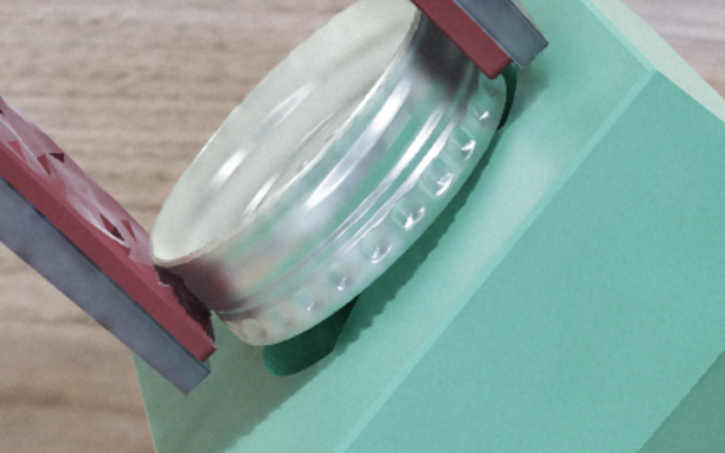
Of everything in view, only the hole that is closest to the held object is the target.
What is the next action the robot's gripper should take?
Tilt the held object's back end 7° toward the bottom of the picture, pivoting on its leading end. Shift the held object 3.9 mm away from the viewer. Then slide it straight in.
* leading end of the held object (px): (374, 211)
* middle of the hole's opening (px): (387, 214)
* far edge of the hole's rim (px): (347, 184)
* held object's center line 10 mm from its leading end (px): (306, 145)
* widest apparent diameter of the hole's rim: 395 px
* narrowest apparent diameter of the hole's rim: 105 px
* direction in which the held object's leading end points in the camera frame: [0.71, 0.65, 0.27]
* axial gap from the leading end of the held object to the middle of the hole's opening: 2.4 mm
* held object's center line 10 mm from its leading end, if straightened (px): (298, 154)
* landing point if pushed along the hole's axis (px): (392, 224)
